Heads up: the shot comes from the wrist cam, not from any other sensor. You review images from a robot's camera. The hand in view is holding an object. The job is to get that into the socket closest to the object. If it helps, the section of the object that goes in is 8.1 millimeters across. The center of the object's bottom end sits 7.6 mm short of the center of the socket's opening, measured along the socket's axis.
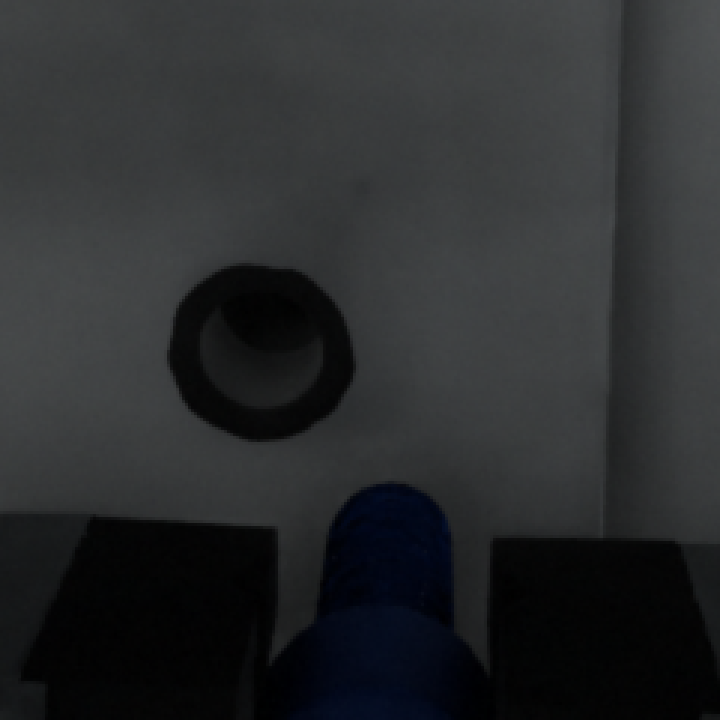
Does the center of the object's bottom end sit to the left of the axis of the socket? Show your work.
Leading end at x=389, y=541, socket at x=260, y=353
Gap along the axis ≈ 7.6 mm
Pushed straight in, it lands at x=394, y=481
Its miss has a component of 154.2 px to the right
Scale that way ≈ 14.27 px/mm
Offset = 154.2 / 14.27 = 10.8 mm
So: no

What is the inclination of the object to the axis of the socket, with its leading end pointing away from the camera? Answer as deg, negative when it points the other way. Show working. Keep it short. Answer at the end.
If it were straight, the object would be seen about 30° from end-on
It's seen about 25° from end-on
Its back end leans 30 - 25 = 5° nearer to the camera, so its leading end points further from the camera
So: 5

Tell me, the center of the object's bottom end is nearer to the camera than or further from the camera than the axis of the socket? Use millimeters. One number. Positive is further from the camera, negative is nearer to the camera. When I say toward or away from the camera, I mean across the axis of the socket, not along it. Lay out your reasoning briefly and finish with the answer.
Leading end at x=389, y=541, socket at x=260, y=353
Gap along the axis ≈ 7.6 mm
Pushed straight in, it lands at x=394, y=481
Its miss has a component of 101.7 px further from the camera
Scale that way ≈ 13.94 px/mm
Offset = 101.7 / 13.94 = 7.3 mm
So: 7.3

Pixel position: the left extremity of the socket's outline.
x=198, y=341

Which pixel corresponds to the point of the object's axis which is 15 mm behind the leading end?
x=380, y=670

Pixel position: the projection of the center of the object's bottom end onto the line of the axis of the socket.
x=245, y=403

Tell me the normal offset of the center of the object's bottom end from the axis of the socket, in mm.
13.0 mm
